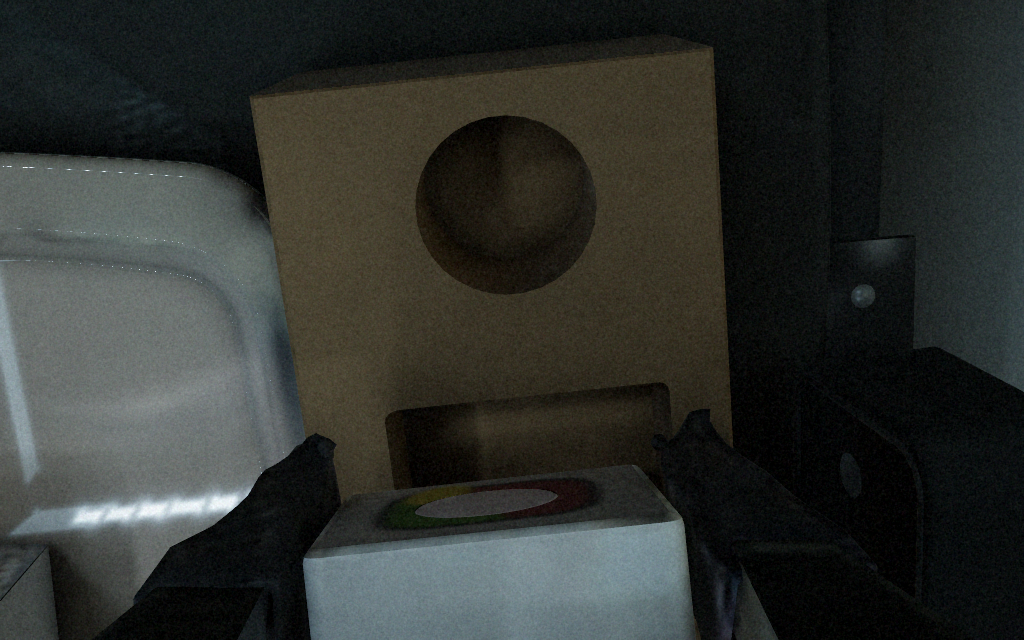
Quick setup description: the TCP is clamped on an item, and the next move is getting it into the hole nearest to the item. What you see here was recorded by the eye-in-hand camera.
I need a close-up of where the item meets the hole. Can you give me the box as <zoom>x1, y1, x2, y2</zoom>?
<zoom>230, 70, 800, 640</zoom>
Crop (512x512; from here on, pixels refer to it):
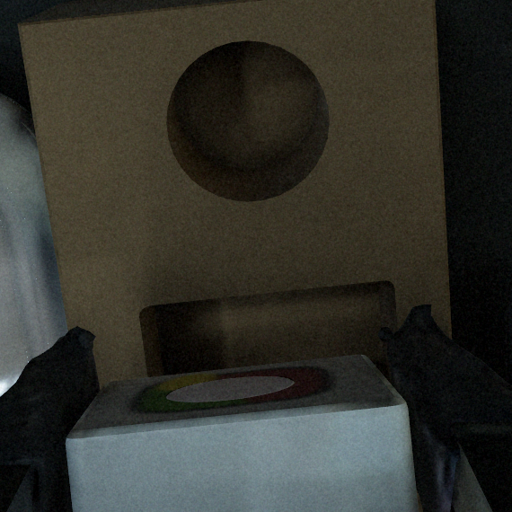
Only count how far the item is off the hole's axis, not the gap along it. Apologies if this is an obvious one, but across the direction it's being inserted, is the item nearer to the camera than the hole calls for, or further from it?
further
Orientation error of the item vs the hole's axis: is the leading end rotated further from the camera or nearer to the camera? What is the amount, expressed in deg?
further, 15 degrees
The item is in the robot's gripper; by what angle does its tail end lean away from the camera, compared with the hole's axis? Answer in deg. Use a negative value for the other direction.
-15
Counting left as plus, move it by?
-5.2 mm
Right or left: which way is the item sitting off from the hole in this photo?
left
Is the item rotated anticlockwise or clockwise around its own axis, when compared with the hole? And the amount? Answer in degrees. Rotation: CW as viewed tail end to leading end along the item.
0 degrees
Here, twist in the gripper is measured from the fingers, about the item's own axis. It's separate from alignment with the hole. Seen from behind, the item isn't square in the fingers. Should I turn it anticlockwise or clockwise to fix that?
clockwise
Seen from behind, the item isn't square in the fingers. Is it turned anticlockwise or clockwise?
anticlockwise
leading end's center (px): (243, 440)
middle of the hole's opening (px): (273, 363)
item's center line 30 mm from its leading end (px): (242, 501)
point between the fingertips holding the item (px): (237, 350)
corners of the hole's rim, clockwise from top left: (137, 306), (394, 279), (403, 419), (157, 444)
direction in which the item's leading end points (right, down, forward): [-0.01, -0.02, 1.00]
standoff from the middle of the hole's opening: 20.6 mm
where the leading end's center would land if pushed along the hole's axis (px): (241, 377)
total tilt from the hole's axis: 15 degrees
